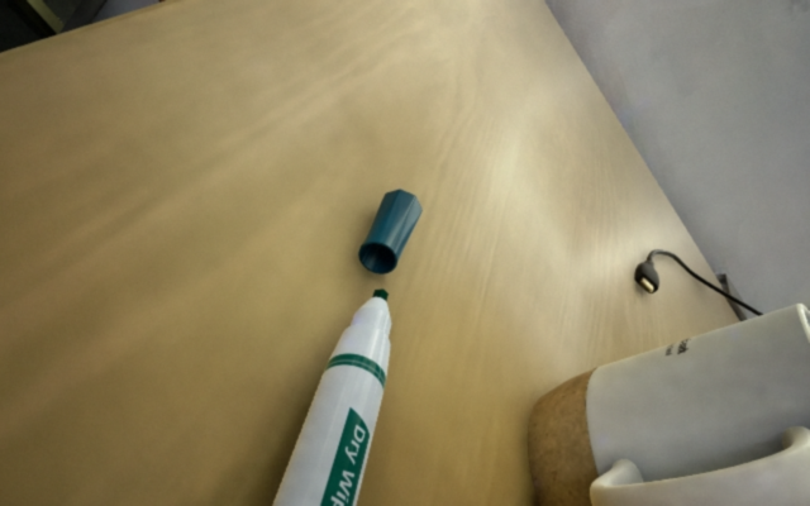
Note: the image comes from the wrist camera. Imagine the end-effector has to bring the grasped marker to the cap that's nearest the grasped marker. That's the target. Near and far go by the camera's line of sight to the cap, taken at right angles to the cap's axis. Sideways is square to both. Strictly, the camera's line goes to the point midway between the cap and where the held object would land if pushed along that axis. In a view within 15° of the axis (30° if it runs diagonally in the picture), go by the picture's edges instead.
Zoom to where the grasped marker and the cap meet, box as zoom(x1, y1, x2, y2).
zoom(320, 220, 470, 370)
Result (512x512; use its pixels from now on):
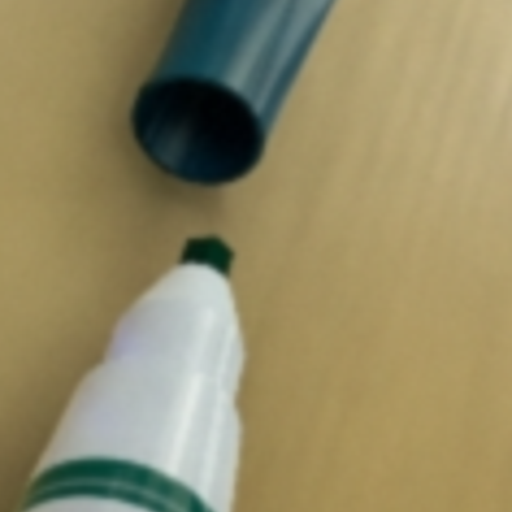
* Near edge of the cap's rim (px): (216, 85)
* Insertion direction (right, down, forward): [0.24, -0.58, 0.78]
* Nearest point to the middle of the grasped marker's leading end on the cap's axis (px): (156, 218)
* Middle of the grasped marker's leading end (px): (206, 241)

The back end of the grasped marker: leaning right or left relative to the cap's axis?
Right

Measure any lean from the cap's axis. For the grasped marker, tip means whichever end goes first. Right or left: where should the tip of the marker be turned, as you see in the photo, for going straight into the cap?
right
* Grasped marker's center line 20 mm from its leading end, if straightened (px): (146, 381)
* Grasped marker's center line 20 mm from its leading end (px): (161, 384)
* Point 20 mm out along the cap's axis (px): (140, 253)
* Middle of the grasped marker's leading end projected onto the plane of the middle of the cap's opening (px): (245, 151)
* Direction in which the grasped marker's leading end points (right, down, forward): [0.17, -0.60, 0.78]
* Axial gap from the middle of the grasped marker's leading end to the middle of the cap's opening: 14.7 mm
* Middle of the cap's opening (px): (197, 130)
